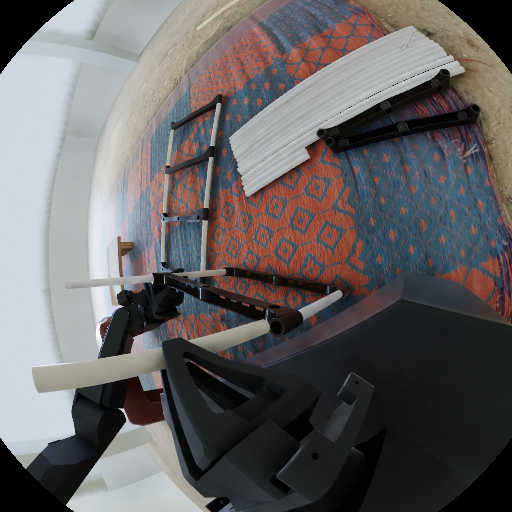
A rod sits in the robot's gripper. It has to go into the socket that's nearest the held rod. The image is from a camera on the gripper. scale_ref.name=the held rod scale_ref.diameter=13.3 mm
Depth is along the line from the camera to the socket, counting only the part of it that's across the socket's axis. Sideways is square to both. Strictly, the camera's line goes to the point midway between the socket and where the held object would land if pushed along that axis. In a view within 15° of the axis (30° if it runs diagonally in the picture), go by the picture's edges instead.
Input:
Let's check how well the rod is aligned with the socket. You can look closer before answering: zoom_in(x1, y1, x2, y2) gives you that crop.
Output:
zoom_in(200, 280, 300, 380)
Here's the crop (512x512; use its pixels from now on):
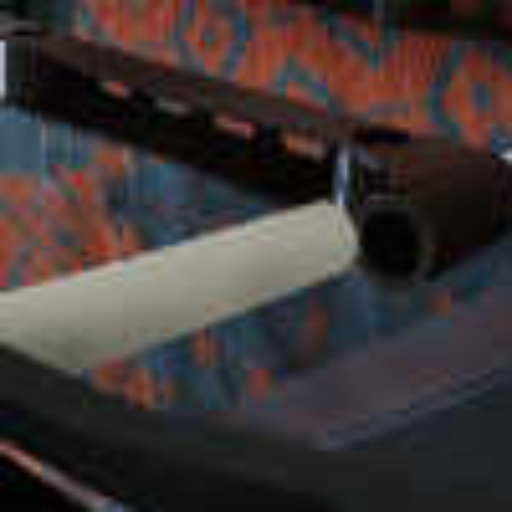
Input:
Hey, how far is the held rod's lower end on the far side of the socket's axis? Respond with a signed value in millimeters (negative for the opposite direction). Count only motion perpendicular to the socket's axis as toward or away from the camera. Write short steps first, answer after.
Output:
Leading end at [326, 237], socket at [391, 244]
Gap along the axis ≈ 14.0 mm
Pushed straight in, it lands at [373, 217]
Its miss has a component of 5.2 px to the far side
Scale that way ≈ 4.14 px/mm
Offset = 5.2 / 4.14 = 1.3 mm
Answer: 1.3
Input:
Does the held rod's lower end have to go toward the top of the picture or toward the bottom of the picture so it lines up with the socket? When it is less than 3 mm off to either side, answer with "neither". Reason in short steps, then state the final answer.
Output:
Leading end at [326, 237], socket at [391, 244]
Gap along the axis ≈ 14.0 mm
Pushed straight in, it lands at [373, 217]
Its miss has a component of 32.3 px toward the top of the picture
Scale that way ≈ 5.32 px/mm
Offset = 32.3 / 5.32 = 6.1 mm
Answer: Down
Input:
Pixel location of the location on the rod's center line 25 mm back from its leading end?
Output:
[231, 271]
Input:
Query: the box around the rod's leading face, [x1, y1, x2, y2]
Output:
[296, 201, 357, 273]
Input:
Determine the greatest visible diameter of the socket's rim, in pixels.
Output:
72
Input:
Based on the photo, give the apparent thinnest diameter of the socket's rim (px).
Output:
56
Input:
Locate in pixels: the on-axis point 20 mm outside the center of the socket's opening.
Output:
[323, 276]
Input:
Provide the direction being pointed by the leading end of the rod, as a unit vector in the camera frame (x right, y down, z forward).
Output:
[0.63, 0.03, 0.78]
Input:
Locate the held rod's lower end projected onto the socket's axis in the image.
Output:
[345, 266]
